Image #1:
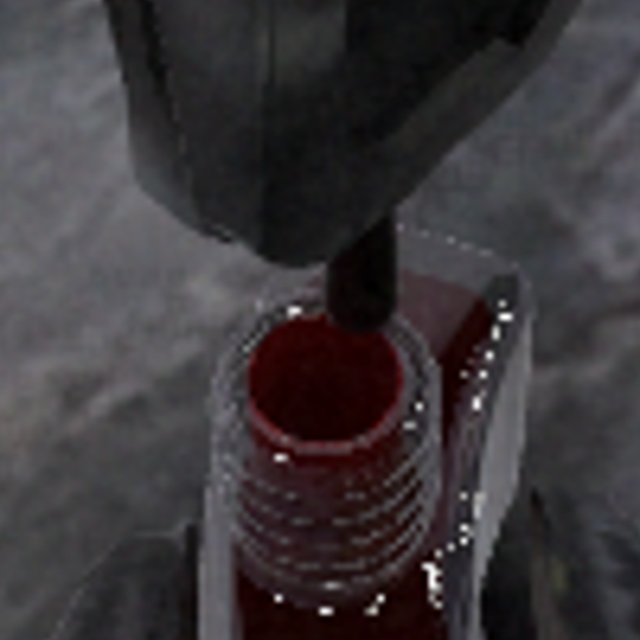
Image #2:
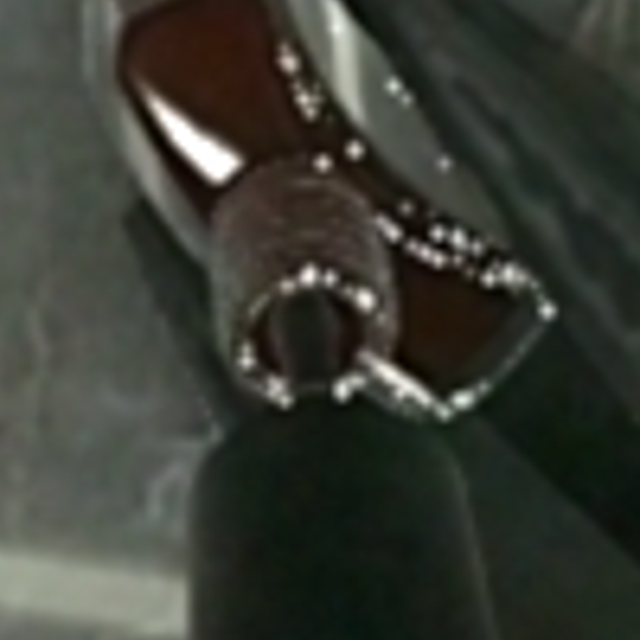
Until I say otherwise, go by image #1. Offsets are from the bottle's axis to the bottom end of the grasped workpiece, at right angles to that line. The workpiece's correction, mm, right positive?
-2 mm

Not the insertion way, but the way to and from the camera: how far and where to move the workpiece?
2 mm closer to the camera

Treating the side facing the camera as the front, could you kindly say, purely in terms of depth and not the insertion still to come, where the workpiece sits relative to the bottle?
Behind it

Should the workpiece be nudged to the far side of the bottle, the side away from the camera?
No
